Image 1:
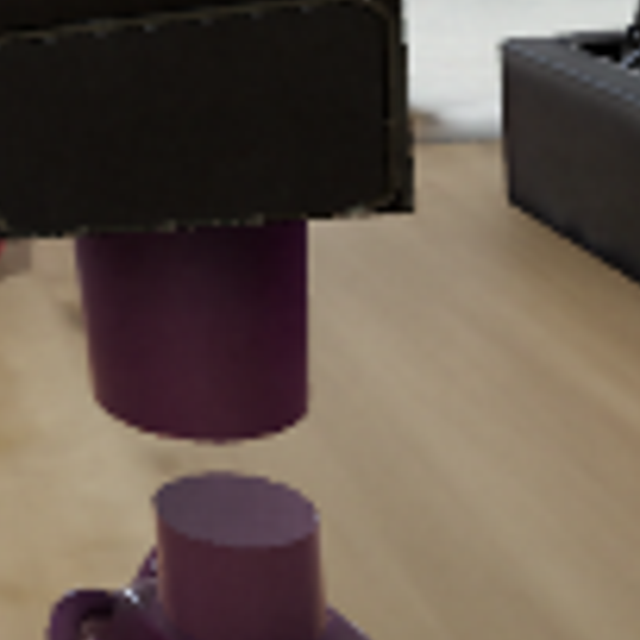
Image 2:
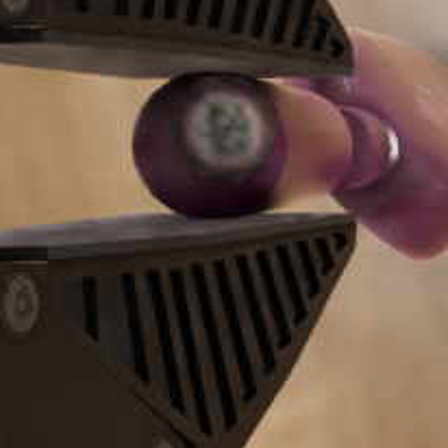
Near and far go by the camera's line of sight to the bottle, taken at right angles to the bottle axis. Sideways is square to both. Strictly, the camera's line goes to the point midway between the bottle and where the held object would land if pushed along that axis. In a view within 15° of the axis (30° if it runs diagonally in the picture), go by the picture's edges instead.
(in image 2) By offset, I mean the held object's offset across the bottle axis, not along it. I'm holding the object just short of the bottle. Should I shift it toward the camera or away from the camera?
I should shift it toward the camera.
